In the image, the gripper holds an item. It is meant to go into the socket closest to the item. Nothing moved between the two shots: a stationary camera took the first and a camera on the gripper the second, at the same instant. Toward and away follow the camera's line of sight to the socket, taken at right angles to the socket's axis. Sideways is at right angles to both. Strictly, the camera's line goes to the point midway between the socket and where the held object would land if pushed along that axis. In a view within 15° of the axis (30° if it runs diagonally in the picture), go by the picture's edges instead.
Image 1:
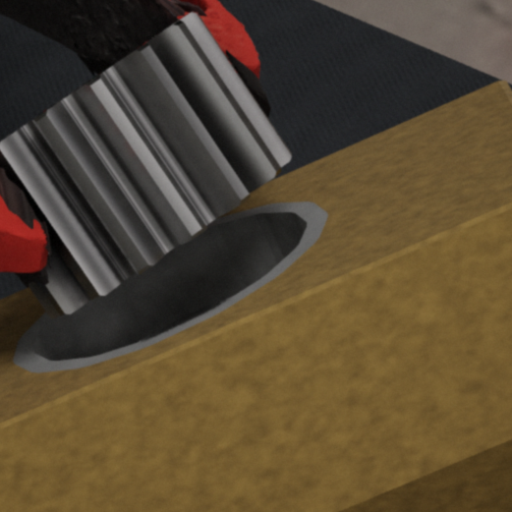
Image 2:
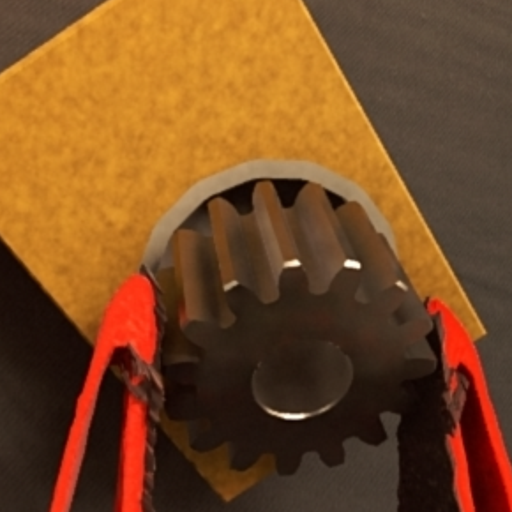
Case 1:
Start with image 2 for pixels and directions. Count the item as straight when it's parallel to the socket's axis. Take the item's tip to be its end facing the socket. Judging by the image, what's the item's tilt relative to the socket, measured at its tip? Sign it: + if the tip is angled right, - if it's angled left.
6.7°

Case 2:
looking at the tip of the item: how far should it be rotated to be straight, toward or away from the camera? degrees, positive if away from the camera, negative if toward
+10.6°

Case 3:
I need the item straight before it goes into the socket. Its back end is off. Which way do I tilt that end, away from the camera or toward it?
Toward the camera.

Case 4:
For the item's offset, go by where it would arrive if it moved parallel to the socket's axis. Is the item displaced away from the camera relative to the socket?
No
